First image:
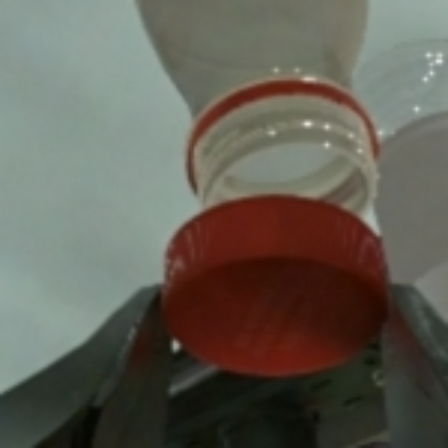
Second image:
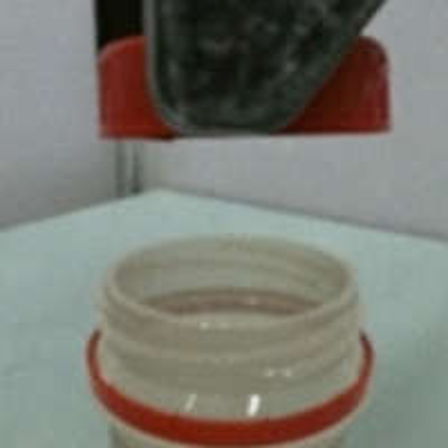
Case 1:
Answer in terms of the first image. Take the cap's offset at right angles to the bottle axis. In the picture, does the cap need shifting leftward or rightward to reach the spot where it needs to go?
It needs shifting rightward.

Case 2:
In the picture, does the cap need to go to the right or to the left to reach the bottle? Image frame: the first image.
It needs to go to the right.

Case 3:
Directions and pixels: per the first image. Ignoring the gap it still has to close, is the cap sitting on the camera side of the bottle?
Yes

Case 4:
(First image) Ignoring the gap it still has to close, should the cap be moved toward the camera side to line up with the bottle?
No

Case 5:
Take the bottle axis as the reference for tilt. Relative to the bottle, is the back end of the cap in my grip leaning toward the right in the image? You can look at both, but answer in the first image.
No

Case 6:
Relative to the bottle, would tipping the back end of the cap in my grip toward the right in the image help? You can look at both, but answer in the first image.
Yes

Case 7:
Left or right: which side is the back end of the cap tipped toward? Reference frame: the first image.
Left
